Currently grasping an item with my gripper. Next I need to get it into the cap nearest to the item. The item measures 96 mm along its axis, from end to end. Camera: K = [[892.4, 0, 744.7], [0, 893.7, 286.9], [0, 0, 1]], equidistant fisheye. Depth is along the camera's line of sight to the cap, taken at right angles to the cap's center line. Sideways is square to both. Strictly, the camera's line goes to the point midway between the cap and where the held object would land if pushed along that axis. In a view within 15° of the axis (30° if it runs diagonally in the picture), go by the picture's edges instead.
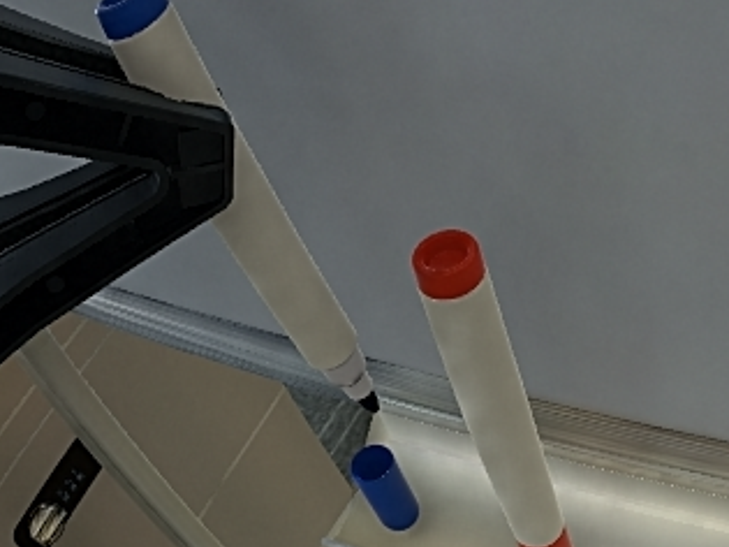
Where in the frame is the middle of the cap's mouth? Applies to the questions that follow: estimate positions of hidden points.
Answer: [371, 463]

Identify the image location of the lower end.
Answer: [376, 410]

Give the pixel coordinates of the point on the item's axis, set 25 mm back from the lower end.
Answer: [321, 330]

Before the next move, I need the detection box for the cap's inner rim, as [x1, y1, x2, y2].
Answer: [353, 446, 390, 480]

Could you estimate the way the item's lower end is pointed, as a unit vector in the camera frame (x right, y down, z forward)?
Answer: [0.11, 0.67, 0.74]

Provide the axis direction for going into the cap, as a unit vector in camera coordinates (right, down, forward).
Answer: [0.01, 0.69, 0.73]

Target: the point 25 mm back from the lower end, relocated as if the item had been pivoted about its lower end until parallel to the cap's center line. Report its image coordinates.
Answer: [333, 328]

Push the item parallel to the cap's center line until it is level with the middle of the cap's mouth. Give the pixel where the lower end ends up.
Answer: [409, 471]

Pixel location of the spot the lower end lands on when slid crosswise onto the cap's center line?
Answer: [335, 402]

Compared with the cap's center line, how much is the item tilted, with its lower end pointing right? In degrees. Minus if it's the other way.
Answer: 5

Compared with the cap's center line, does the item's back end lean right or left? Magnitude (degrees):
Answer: 5° left

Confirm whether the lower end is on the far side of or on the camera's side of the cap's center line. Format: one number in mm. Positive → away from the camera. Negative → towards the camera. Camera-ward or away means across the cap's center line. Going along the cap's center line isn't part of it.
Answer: -7

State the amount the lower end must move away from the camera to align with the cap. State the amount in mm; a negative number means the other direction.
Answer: 7

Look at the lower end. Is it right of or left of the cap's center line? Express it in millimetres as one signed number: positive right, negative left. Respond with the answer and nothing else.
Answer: 6

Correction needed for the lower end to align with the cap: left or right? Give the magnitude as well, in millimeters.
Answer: 6 mm left
